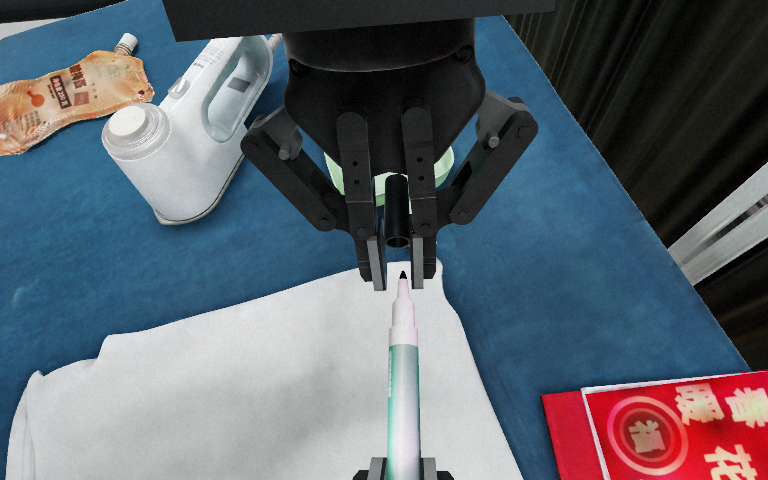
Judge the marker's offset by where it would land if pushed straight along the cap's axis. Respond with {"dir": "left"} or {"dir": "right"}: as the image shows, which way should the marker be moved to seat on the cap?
{"dir": "left"}

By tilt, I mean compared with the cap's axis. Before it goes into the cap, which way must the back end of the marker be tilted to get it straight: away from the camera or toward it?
The back end must be tilted 6° away from the camera.

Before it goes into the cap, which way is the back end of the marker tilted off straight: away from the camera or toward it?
The back end is tilted 6° toward the camera.

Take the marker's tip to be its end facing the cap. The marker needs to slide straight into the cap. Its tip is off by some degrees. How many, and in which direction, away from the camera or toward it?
6 degrees, away from the camera.

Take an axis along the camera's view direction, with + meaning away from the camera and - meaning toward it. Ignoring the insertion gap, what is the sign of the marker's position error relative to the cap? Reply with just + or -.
-
